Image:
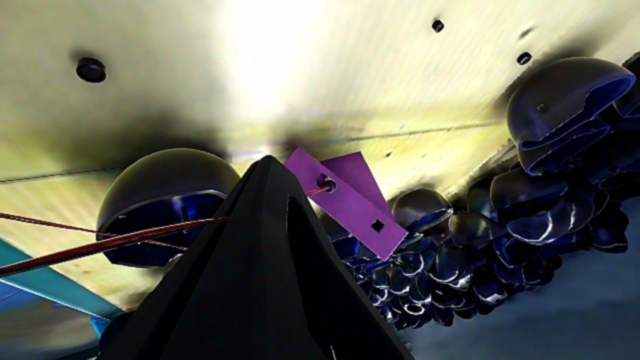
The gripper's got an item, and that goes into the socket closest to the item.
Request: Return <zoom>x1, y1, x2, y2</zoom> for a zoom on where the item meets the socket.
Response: <zoom>290, 140, 390, 240</zoom>
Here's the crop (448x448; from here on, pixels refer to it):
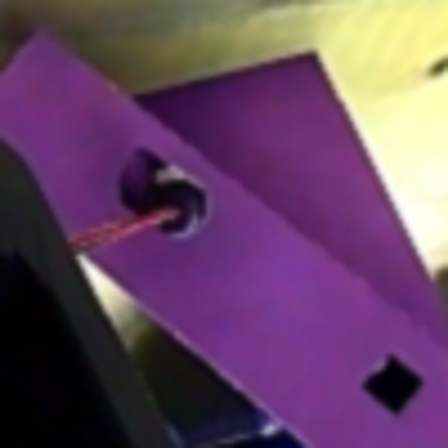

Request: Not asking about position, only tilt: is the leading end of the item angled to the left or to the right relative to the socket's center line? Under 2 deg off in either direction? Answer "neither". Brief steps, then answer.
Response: Leading end at (184, 202)
30 mm back along its center line: (97, 226)
If it were straight, that would be at (128, 139)
The difference has a component of 32.9 px to the left
At about 11.52 px/mm, that's 32.9 / 11.52 = 2.9 mm
Its rear end leans asin(2.9 / 30) = 6° that way, so its leading end points to the right
So: Right

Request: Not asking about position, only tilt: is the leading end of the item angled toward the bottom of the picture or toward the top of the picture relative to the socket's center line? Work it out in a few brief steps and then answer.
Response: Leading end at (184, 202)
30 mm back along its center line: (97, 226)
If it were straight, that would be at (128, 139)
The difference has a component of 82.7 px toward the bottom of the picture
At about 11.56 px/mm, that's 82.7 / 11.56 = 7.2 mm
Its rear end leans asin(7.2 / 30) = 14° that way, so its leading end points toward the top of the picture
So: Up

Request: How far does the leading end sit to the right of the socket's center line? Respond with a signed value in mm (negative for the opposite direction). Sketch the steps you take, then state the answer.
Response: Leading end at (184, 202), socket at (145, 184)
Gap along the axis ≈ 3.7 mm
Pushed straight in, it lands at (189, 207)
Its miss has a component of 44.0 px to the right
Scale that way ≈ 8.94 px/mm
Offset = 44.0 / 8.94 = 4.9 mm
So: 4.9

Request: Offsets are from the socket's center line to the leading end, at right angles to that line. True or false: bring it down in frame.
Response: False
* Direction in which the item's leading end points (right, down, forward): [0.28, -0.05, 0.96]
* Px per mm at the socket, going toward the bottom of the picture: 8.9
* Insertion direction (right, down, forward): [0.20, 0.19, 0.96]
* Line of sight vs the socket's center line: 15 deg
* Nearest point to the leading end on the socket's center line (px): (139, 178)
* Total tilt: 15 deg
